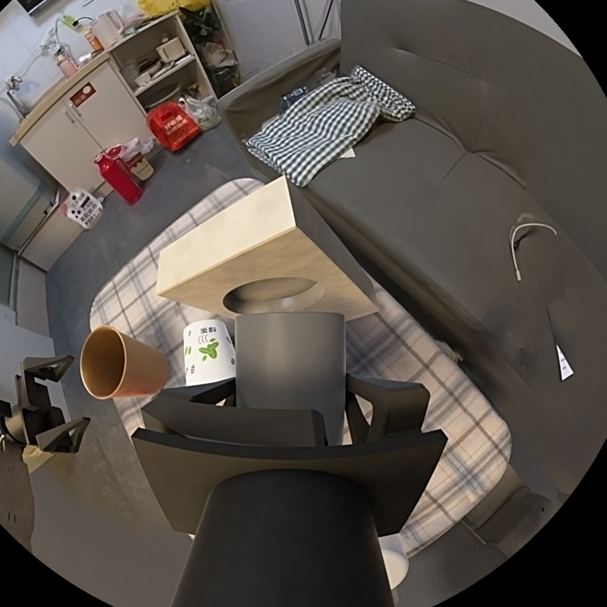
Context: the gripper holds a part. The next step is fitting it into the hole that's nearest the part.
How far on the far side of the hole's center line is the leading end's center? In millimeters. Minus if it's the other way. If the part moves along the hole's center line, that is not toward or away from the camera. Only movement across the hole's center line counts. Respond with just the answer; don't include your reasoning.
-7.1
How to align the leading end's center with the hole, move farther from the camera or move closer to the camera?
Farther
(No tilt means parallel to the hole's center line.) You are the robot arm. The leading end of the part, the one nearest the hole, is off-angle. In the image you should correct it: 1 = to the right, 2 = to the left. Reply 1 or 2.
2
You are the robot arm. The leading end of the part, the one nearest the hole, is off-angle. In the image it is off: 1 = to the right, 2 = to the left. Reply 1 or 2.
1
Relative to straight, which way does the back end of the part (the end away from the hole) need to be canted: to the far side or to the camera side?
Camera side
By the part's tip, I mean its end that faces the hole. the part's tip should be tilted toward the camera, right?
no
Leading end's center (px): (289, 318)
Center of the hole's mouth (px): (274, 300)
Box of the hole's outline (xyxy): [222, 277, 324, 316]
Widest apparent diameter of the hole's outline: 102 px
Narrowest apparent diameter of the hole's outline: 37 px
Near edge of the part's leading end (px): (289, 311)
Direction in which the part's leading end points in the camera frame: [-0.01, -0.96, 0.29]
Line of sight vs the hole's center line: 69 degrees
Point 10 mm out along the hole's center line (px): (275, 313)
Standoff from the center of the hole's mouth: 17.0 mm
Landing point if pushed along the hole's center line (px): (286, 294)
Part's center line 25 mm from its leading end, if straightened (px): (295, 354)
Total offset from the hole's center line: 11.5 mm
